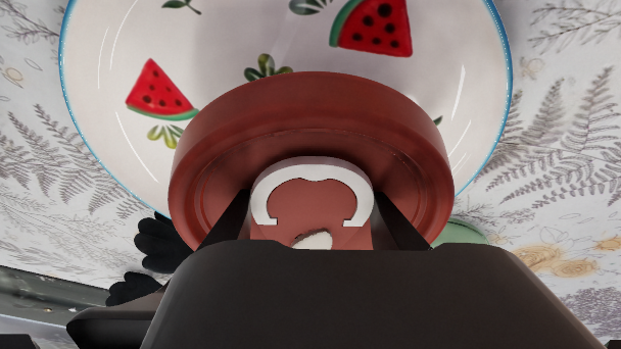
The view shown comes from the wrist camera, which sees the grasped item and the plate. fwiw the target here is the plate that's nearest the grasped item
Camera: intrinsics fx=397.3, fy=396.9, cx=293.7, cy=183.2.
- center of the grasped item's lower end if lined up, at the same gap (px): (278, 184)
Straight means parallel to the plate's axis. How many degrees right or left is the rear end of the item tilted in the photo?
3° right.
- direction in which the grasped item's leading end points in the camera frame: [0.00, -0.75, 0.67]
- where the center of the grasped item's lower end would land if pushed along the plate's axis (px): (310, 143)
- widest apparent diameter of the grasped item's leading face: 273 px
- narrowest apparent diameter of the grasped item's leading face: 185 px
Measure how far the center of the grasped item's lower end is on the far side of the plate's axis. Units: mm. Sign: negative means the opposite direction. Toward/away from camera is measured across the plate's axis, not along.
0.1
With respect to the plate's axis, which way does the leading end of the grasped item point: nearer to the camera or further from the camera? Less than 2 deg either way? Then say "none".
none
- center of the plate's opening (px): (282, 140)
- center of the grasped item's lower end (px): (308, 186)
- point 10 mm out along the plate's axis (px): (281, 155)
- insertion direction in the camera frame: [0.05, -0.76, 0.65]
